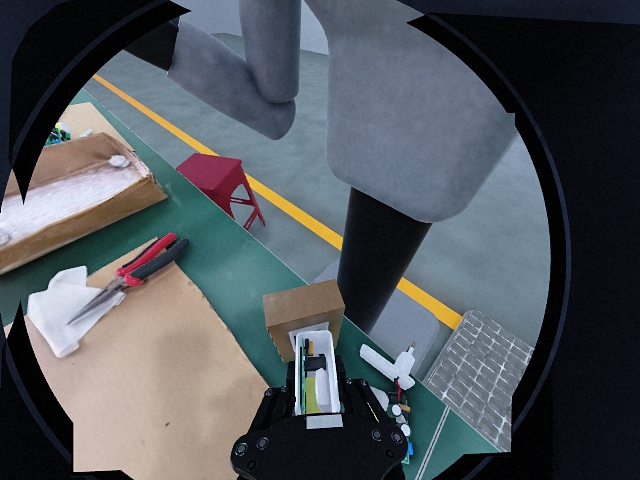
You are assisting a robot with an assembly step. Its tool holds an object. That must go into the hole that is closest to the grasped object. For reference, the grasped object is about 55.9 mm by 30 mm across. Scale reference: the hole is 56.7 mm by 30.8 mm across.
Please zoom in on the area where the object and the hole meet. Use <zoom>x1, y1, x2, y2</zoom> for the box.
<zoom>250, 300, 400, 450</zoom>
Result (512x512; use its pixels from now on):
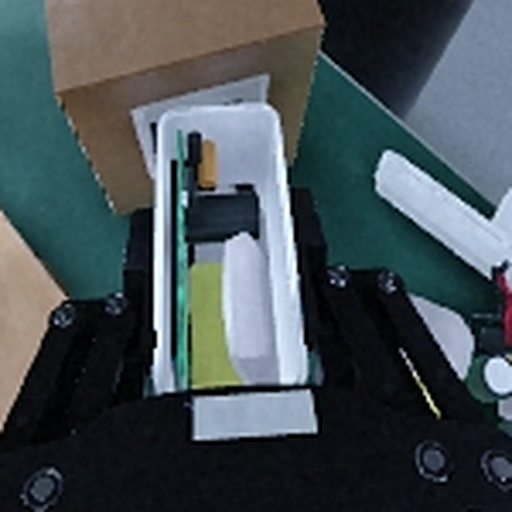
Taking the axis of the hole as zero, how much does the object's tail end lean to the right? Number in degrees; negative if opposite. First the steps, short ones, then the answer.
Leading end at [218, 158]
30 mm back along its center line: [224, 282]
If it were straight, that would be at [247, 284]
The difference has a component of 22.3 px to the left
At about 4.16 px/mm, that's 22.3 / 4.16 = 5.4 mm
Its tail end leans asin(5.4 / 30) = 10° that way, so its leading end points to the right
=> -10
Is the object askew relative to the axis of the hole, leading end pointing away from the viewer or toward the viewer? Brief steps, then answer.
If it were straight, the object would be seen about 75° from end-on
It's seen about 64° from end-on
Its tail end leans 75 - 64 = 11° toward the viewer, so its leading end points away from the viewer
=> away
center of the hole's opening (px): [204, 131]
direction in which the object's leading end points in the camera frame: [-0.07, -0.62, 0.78]
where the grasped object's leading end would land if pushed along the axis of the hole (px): [211, 129]
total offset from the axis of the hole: 2.1 mm
